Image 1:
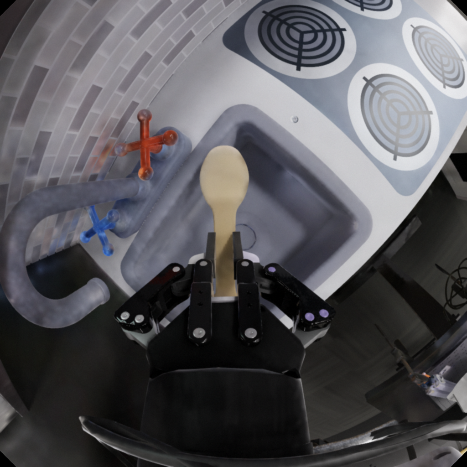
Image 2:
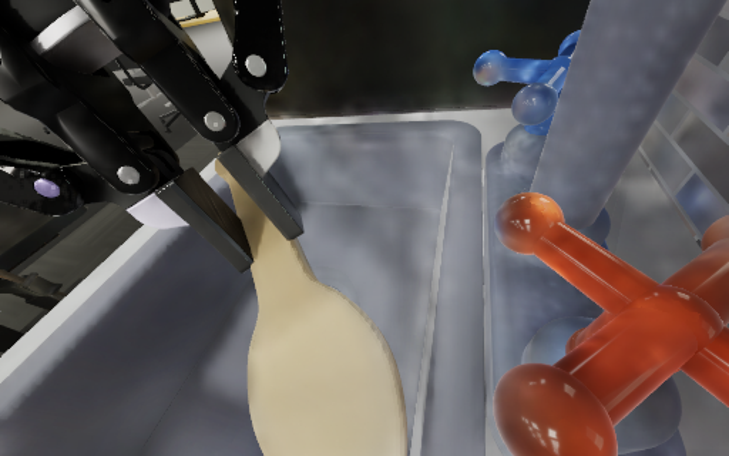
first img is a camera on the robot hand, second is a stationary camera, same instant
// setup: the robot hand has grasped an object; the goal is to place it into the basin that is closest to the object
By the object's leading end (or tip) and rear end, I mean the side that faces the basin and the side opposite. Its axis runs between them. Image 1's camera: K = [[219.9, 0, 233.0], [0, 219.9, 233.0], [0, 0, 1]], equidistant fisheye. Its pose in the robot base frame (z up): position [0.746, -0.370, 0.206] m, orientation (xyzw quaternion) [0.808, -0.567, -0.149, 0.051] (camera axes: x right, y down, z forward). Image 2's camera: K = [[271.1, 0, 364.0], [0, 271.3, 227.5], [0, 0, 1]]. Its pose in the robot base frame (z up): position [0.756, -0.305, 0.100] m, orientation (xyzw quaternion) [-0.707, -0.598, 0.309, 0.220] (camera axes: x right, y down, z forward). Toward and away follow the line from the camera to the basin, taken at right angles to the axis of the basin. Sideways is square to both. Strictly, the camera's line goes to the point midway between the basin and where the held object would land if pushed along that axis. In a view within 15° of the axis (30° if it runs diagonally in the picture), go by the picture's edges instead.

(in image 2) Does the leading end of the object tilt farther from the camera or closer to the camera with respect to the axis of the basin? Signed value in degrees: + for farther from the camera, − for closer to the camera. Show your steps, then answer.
Leading end at (277, 260)
10 mm back along its center line: (262, 249)
If it were straight, that would be at (266, 244)
The difference has a component of 1.7 px closer to the camera
At about 1.76 px/mm, that's 1.7 / 1.76 = 1.0 mm
Its rear end leans asin(1.0 / 10) = 6° that way, so its leading end points farther from the camera
Answer: +6
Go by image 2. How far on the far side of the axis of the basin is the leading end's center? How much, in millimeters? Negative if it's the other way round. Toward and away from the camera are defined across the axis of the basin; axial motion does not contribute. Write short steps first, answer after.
Image 2: leading end at (277, 260), basin at (287, 244)
Image 1: leading end at (227, 234), basin at (228, 253)
Let g be the gap along the axis, d the offset away from image 2's camera, and s the offset to the right in image 2
s ≈ -7.4 mm
In image 2 it looks -3.5 mm out along the axis: 0.74 g + 0.68 d + 0.02 s = -3.5
In image 1 it looks -9.8 mm across the axis (right is positive): 0.64 d - 0.77 s = -9.8
Solving: g = 17.7 mm, d = -24.2 mm
Answer: -24.2
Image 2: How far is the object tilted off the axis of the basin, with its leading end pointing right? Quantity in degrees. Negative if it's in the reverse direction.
+13
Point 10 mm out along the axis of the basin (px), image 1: (226, 257)
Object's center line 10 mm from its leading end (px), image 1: (227, 235)
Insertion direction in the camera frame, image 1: [0.18, -0.25, 0.95]
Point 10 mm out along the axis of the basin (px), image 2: (279, 231)
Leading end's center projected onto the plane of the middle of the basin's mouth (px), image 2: (293, 283)
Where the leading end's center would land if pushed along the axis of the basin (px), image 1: (231, 229)
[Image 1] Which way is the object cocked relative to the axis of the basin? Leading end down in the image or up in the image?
Down
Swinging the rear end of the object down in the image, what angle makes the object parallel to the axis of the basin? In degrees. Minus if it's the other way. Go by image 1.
+8
